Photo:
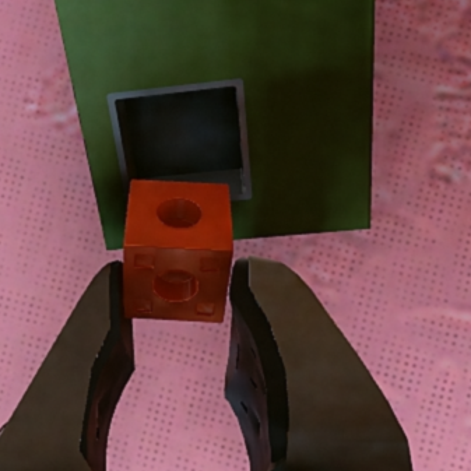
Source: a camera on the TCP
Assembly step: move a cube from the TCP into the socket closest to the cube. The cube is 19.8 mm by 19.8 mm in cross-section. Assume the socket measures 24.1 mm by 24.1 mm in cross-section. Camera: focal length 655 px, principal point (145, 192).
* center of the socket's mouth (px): (181, 148)
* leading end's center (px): (177, 218)
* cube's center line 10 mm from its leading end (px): (176, 250)
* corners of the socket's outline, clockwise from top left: (114, 99), (236, 85), (245, 193), (132, 204)
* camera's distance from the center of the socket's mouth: 13.5 cm
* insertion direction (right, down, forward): [0.07, -0.48, 0.87]
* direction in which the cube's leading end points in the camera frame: [0.05, -0.62, 0.78]
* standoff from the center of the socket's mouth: 3.7 mm
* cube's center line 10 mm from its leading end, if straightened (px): (175, 244)
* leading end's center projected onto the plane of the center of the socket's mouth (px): (177, 209)
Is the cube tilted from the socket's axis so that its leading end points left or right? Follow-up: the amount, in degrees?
1° left
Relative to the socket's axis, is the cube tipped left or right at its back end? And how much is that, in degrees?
1° right
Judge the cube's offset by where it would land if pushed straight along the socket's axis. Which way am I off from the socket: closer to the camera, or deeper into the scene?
Deeper into the scene.
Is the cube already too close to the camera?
No
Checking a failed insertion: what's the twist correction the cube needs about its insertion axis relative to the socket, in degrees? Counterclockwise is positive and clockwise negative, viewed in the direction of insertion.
10°
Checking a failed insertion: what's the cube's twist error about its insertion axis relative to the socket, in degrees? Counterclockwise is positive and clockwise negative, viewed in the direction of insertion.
-10°
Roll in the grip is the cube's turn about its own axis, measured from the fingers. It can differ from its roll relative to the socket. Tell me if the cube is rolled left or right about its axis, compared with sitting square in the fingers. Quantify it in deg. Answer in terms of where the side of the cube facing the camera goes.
7° right
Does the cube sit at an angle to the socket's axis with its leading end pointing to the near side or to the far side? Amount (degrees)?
9° to the near side
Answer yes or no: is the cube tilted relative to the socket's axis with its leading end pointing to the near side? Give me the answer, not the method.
yes
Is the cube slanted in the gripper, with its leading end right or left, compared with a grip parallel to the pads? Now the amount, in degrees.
0°
